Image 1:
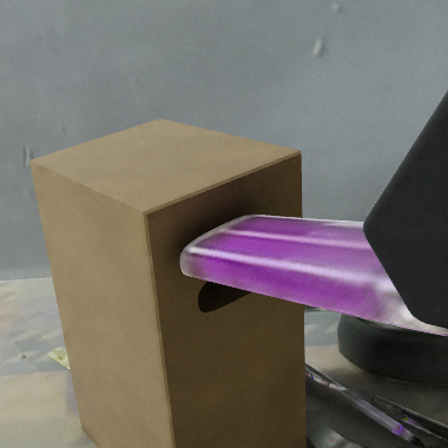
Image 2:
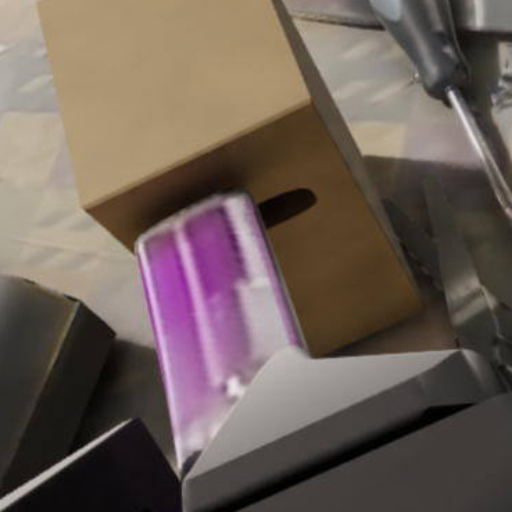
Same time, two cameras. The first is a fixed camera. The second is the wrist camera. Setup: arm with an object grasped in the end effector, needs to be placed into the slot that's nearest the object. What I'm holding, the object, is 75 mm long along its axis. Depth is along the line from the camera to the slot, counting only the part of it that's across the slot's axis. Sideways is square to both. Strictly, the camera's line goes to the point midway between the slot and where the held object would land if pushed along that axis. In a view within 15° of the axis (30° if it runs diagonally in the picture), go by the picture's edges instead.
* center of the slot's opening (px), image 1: [240, 280]
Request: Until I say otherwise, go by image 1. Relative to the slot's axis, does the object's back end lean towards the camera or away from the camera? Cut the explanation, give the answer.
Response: towards
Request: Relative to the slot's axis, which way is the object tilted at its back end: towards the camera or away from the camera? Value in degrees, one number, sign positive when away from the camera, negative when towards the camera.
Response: -7
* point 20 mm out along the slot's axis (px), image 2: [284, 308]
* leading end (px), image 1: [220, 243]
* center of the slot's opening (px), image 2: [255, 220]
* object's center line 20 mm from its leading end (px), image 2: [212, 300]
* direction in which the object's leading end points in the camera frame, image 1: [-0.47, -0.05, 0.88]
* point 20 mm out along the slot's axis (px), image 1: [311, 316]
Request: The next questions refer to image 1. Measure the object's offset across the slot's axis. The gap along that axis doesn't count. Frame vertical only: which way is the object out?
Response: Toward the top
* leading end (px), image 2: [192, 220]
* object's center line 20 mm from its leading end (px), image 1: [295, 254]
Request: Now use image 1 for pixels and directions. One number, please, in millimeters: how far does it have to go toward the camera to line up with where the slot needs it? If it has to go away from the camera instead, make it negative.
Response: -14.9 mm
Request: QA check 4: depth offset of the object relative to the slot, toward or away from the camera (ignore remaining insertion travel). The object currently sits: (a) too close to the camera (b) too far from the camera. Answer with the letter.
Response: a
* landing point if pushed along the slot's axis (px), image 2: [187, 204]
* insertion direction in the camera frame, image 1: [-0.49, -0.26, 0.83]
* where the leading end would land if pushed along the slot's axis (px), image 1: [208, 238]
